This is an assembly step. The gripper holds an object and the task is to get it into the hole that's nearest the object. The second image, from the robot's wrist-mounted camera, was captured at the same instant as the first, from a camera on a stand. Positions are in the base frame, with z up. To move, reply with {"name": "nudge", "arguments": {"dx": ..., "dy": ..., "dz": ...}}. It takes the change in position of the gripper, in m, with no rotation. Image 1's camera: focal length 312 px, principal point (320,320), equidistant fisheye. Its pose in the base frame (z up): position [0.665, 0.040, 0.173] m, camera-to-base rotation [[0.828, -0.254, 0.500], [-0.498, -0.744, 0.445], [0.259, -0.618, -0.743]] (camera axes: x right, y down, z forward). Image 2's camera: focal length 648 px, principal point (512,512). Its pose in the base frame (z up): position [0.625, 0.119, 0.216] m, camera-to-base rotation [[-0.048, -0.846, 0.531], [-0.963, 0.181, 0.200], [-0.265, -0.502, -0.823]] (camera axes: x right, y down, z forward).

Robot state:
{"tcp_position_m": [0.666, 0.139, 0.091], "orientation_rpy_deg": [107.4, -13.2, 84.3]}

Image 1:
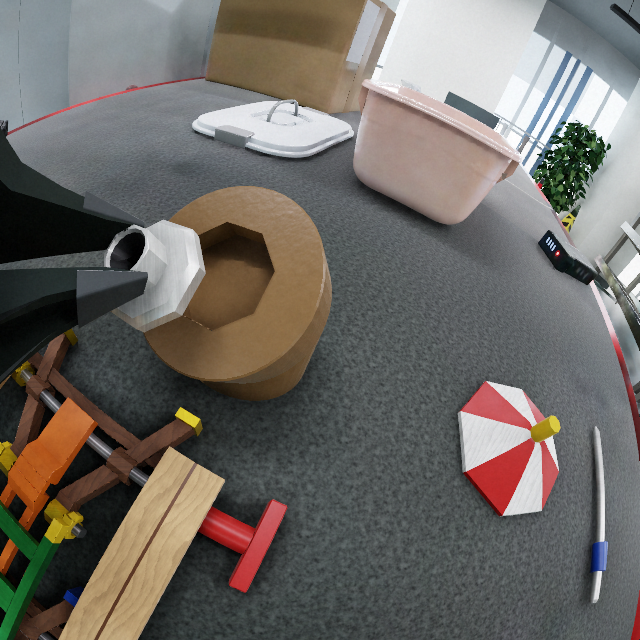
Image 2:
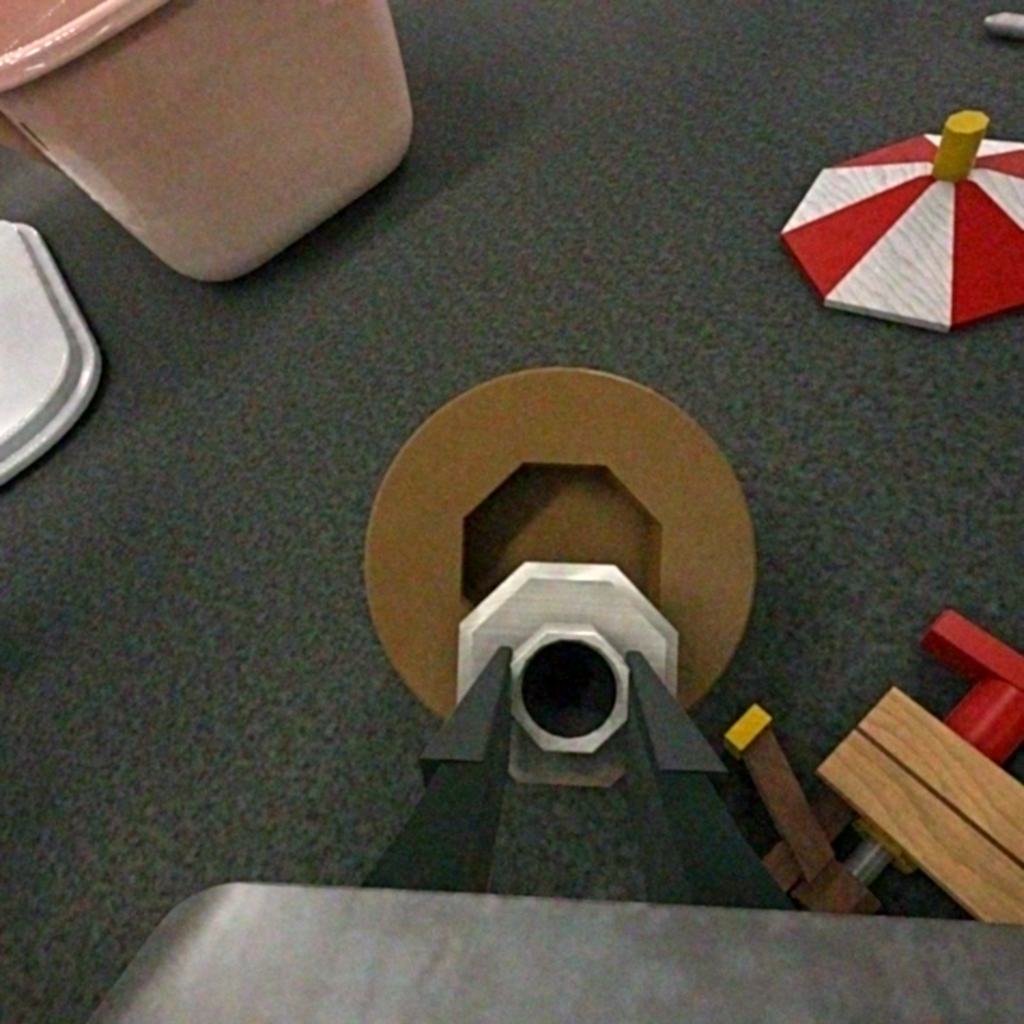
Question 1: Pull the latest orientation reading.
[107.4, -13.2, 84.3]
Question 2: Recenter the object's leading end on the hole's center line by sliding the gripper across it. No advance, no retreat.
{"name": "nudge", "arguments": {"dx": 0.018, "dy": -0.005, "dz": 0.010}}
